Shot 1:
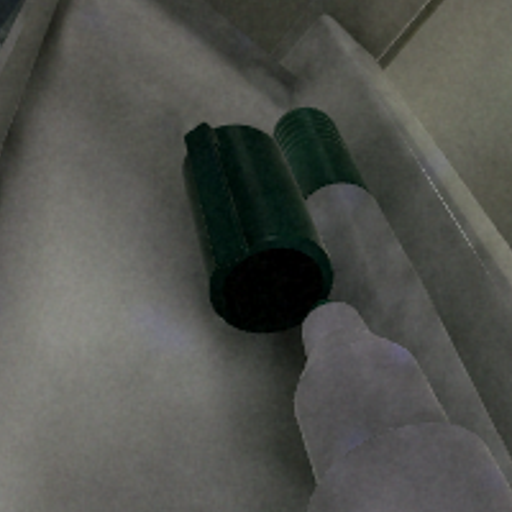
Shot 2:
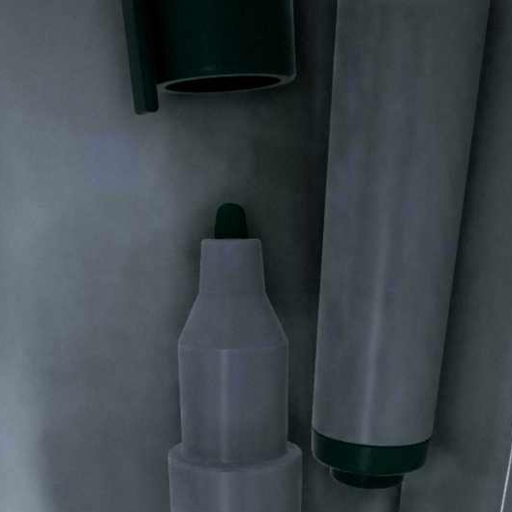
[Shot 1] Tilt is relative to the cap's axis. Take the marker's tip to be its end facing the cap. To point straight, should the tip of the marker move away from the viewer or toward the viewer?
toward

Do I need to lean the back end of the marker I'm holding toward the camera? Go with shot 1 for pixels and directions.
No.

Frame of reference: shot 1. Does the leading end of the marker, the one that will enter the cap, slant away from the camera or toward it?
away

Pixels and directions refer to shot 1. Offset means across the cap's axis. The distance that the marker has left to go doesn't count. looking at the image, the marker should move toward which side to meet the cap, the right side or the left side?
the left side

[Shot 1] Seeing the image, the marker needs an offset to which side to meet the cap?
The left

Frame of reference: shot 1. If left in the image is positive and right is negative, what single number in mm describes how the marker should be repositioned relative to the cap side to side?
+5 mm

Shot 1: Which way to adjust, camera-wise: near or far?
Far.

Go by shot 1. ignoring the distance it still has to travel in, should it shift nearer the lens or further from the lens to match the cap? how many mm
further from the lens, 6 mm
